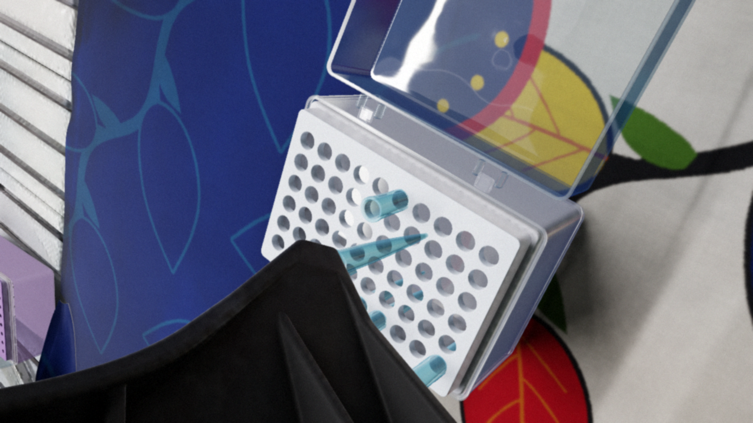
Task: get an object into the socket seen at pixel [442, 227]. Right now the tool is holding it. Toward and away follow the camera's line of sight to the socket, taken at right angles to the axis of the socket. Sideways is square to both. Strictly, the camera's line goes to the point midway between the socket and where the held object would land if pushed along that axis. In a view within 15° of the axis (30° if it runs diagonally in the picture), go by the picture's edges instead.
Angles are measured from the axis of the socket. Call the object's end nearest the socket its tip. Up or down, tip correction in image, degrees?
Up 3°
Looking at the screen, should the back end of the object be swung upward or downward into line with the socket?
downward
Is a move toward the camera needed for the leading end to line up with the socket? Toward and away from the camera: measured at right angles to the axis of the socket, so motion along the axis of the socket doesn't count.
No
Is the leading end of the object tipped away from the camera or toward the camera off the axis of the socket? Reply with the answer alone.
Away
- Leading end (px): (426, 235)
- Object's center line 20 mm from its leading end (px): (395, 244)
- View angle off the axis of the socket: 33 degrees
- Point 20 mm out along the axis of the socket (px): (414, 239)
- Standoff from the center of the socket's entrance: 20.3 mm
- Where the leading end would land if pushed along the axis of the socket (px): (455, 223)
